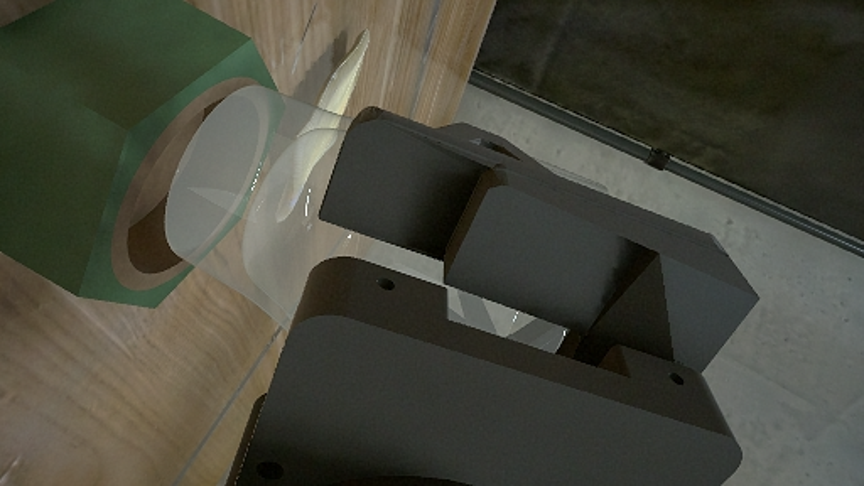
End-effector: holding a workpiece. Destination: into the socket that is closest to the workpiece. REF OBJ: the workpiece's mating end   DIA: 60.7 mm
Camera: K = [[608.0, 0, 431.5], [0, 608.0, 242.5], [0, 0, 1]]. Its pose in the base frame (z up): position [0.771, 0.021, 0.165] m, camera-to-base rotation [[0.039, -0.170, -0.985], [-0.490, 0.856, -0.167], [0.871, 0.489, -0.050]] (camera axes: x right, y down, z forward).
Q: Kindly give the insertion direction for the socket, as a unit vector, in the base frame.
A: [0.00, 0.00, -1.00]
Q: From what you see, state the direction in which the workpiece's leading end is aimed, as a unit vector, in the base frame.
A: [-0.01, 0.06, -1.00]
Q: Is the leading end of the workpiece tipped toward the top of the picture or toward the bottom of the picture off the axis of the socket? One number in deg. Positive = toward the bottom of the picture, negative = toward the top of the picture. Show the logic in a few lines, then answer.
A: Leading end at (221,170)
50 mm back along its center line: (366,240)
If it were straight, that would be at (362,250)
The difference has a component of 10.3 px toward the top of the picture
At about 3.3 px/mm, that's 10.3 / 3.3 = 3.1 mm
Its tail end leans asin(3.1 / 50) = 4° that way, so its leading end points toward the bottom of the picture
Answer: 4
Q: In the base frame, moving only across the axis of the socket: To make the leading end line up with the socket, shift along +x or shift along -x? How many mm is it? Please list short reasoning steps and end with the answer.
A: Move toward the bottom of the picture ≈ 7.4 mm, along [-0.08, 1.00, 0.00]
Move to the far side ≈ 0.5 mm, along [-1.00, -0.08, 0.00]
x: 7.4 × -0.08 + 0.5 × -1.0 = -1.1 mm
Answer: -x, 1.1 mm
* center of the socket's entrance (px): (200,186)
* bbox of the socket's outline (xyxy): [127, 95, 259, 273]
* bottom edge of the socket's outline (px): (147,273)
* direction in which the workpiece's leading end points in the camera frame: [-0.90, -0.43, 0.05]
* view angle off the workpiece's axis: 67°
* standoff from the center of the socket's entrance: 3.2 mm
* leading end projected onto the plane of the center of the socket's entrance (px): (212,165)
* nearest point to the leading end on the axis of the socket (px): (209,191)
